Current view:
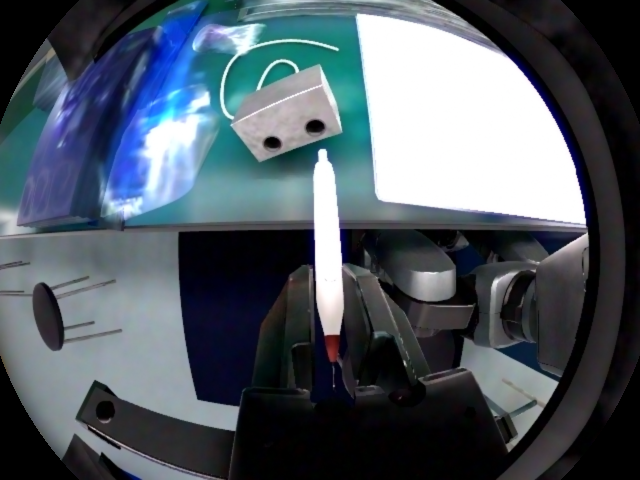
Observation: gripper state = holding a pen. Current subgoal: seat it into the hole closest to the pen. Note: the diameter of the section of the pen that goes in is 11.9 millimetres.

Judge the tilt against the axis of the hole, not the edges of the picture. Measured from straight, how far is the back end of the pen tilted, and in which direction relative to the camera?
2.3°, away from the camera
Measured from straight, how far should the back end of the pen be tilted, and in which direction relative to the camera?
2.3°, toward the camera
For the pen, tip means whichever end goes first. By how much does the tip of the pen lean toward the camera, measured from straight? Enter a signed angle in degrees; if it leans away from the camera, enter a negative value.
2.3°
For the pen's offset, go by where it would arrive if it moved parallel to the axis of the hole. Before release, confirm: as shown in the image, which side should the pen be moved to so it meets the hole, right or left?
Left
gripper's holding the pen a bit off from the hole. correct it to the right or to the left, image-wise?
to the left
